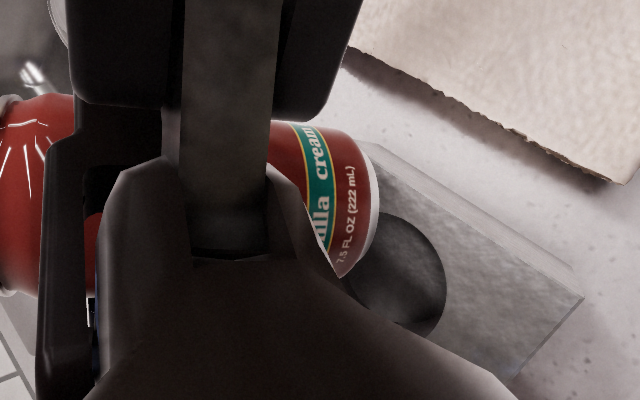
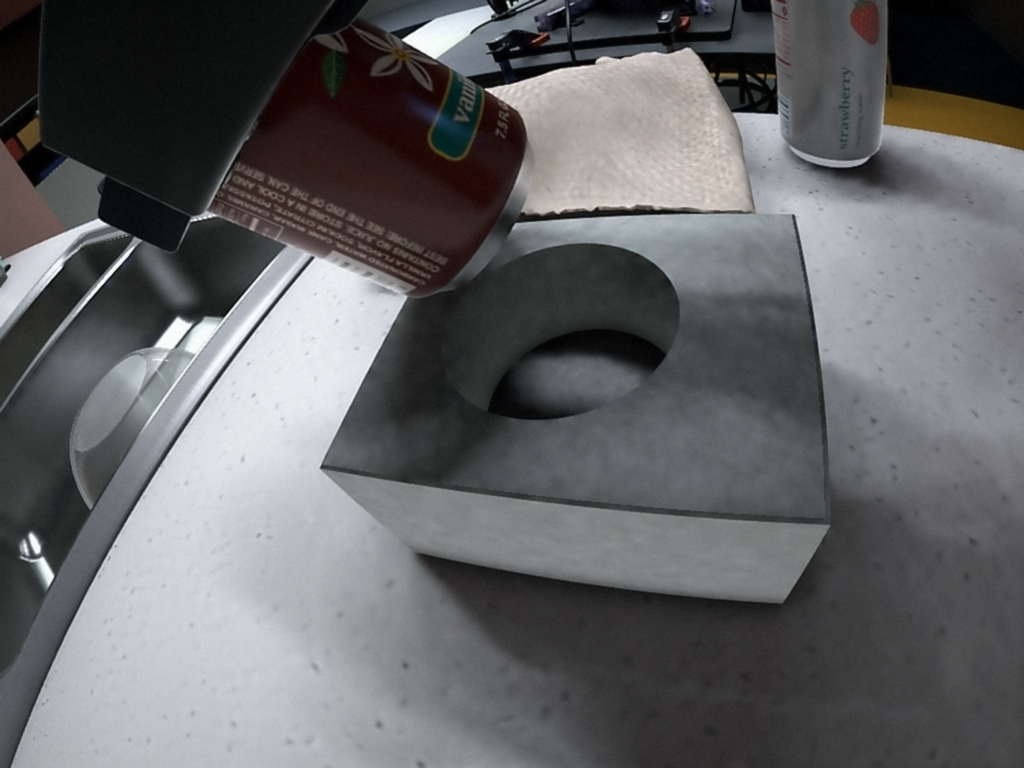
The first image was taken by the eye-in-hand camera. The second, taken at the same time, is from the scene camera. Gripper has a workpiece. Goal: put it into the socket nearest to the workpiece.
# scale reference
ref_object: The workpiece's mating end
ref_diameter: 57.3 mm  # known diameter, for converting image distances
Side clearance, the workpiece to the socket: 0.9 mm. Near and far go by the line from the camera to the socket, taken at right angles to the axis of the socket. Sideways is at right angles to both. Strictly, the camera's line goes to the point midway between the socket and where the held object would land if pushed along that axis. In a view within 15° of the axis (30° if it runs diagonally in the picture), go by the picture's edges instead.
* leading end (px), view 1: (345,204)
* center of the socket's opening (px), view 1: (374,281)
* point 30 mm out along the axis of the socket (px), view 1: (344,301)
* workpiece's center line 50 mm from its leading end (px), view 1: (215,201)
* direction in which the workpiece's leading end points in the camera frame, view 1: [0.90, 0.03, 0.44]
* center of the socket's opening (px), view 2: (556,318)
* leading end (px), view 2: (480,213)
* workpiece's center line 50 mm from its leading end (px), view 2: (313,127)
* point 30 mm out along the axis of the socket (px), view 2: (522,216)
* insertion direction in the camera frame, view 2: [0.29, 0.61, 0.74]
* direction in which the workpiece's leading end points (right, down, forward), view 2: [0.78, 0.31, 0.54]
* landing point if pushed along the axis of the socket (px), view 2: (498,257)
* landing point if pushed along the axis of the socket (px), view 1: (361,202)
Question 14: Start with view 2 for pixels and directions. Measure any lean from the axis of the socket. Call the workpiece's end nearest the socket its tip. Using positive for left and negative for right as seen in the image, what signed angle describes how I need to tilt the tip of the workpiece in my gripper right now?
36°
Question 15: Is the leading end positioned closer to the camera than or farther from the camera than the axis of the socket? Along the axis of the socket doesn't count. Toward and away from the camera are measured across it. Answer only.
farther
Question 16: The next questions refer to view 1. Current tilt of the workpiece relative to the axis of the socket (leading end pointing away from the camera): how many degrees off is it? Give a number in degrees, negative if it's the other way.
-32
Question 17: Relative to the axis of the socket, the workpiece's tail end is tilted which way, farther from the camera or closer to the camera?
farther
